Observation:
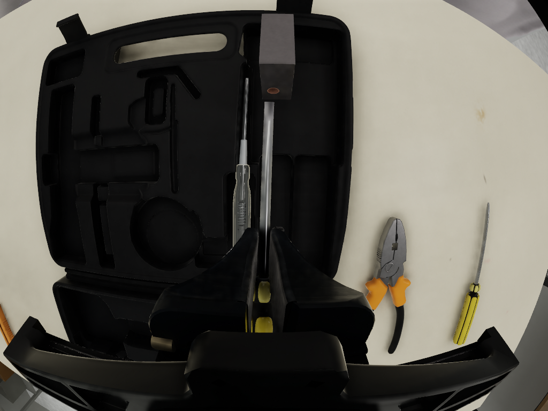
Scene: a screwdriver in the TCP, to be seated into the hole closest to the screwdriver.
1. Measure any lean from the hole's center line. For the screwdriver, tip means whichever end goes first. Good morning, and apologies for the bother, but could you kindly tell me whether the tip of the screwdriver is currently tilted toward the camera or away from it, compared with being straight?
Toward
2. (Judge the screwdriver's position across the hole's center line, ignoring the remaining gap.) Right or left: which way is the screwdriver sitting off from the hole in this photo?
left
